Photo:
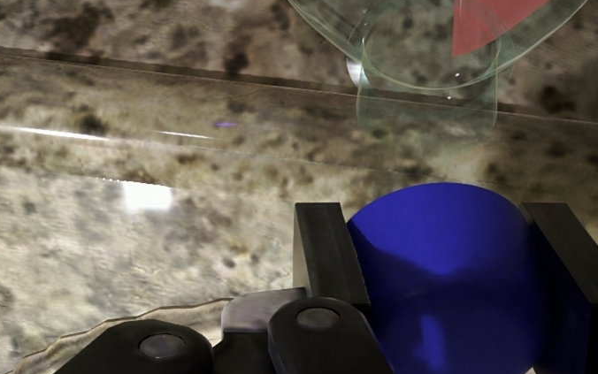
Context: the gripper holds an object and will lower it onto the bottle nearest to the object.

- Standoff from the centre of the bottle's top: 35.4 mm

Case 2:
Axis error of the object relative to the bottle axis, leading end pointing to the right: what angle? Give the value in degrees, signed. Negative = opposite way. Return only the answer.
-10

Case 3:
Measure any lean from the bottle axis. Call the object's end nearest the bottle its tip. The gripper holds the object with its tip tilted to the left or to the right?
The tip is tilted to the left.

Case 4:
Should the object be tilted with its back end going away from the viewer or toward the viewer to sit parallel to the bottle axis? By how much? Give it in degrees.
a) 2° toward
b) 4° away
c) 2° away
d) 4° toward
b

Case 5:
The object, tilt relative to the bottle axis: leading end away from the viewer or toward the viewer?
Away
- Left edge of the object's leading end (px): [331, 258]
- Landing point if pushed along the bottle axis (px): [439, 96]
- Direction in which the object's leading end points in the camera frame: [-0.03, -0.69, 0.72]
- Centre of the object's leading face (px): [430, 252]
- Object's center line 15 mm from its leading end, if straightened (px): [426, 332]

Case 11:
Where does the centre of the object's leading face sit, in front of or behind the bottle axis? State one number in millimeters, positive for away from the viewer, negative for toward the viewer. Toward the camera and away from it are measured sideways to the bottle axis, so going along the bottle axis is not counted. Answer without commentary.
-3.9

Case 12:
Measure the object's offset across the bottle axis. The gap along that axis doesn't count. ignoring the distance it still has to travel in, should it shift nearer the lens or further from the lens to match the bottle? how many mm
further from the lens, 3.9 mm
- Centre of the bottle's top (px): [425, 111]
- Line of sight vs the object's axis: 48°
